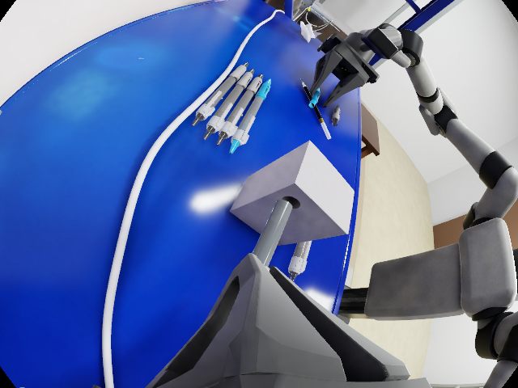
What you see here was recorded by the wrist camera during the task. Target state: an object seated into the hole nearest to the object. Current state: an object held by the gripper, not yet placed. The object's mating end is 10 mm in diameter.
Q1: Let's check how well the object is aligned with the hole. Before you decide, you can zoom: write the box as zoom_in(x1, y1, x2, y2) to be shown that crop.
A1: zoom_in(240, 170, 340, 270)
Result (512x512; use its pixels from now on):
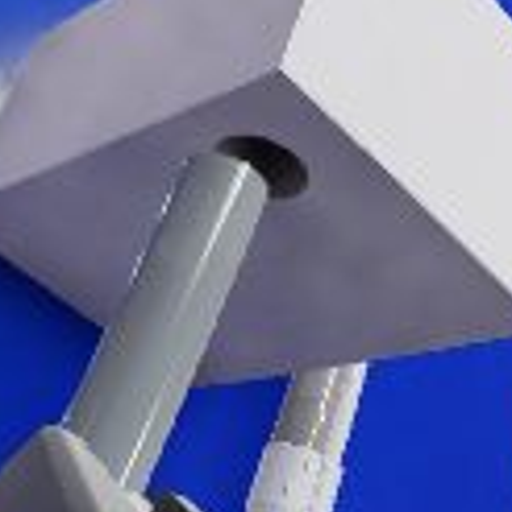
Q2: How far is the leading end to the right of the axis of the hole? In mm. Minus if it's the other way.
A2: -3.0
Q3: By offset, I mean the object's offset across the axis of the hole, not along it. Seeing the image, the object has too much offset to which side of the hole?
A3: The left
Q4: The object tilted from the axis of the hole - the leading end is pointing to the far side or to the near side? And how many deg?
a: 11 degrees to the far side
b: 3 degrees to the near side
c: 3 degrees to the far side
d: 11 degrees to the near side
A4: b
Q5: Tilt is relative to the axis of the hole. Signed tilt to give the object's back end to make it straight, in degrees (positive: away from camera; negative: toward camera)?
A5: -3°
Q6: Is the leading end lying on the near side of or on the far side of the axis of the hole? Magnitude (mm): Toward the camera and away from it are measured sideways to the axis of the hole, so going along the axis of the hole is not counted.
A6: 0.7 mm to the near side
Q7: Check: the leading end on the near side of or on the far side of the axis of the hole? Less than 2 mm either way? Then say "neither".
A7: neither
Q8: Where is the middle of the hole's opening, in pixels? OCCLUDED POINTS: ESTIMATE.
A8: [259, 168]
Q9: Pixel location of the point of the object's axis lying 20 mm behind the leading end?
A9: [160, 331]
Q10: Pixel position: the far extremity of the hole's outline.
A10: [248, 194]
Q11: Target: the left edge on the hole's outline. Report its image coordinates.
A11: [210, 150]
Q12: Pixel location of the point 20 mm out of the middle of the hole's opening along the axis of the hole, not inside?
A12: [204, 315]
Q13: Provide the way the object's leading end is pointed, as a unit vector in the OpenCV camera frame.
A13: [0.40, -0.77, 0.50]
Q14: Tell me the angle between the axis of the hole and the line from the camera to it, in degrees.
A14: 56
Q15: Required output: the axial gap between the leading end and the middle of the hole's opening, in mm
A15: 3.4
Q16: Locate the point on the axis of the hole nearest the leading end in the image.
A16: [250, 191]
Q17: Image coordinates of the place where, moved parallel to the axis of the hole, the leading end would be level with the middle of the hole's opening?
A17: [235, 155]
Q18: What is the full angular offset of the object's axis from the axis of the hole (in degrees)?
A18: 4
